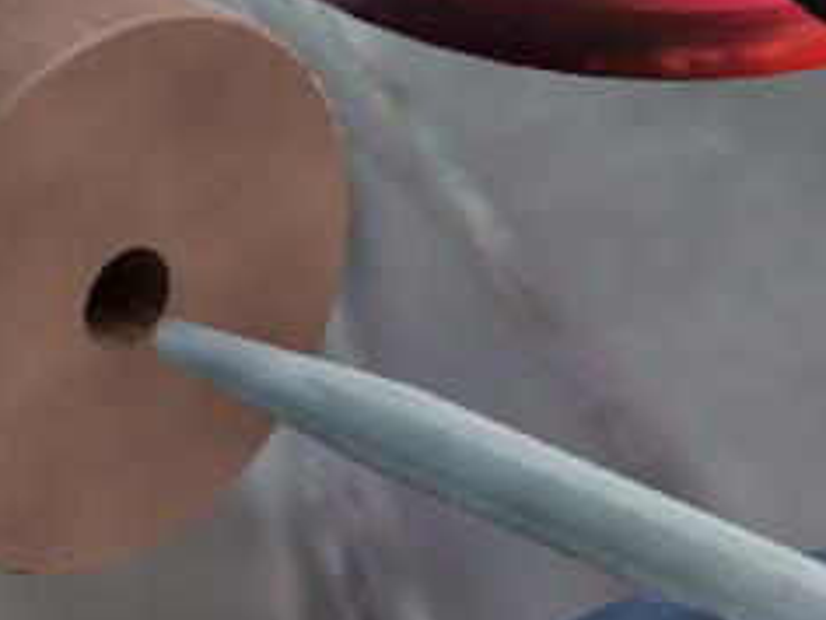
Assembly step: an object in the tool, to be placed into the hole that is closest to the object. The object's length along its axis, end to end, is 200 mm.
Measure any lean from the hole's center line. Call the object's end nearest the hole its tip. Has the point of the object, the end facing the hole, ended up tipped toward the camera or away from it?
Away from it
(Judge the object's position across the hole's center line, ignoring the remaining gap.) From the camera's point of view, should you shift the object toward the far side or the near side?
The near side
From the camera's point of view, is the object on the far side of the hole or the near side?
The far side
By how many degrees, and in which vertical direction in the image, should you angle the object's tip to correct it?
4.2° up
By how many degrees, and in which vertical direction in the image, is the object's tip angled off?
4.2° down
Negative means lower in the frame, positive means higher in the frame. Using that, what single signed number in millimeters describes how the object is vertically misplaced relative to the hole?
-0.9 mm
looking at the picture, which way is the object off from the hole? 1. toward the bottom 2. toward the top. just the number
1
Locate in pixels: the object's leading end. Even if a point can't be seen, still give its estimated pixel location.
(171, 338)
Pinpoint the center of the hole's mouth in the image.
(127, 299)
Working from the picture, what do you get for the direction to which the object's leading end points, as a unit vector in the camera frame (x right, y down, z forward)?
[-0.64, -0.28, 0.72]
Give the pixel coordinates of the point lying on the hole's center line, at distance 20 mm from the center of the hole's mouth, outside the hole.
(324, 407)
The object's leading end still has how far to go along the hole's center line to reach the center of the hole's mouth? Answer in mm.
1.9 mm
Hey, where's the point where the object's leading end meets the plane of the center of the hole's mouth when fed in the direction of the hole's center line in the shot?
(153, 328)
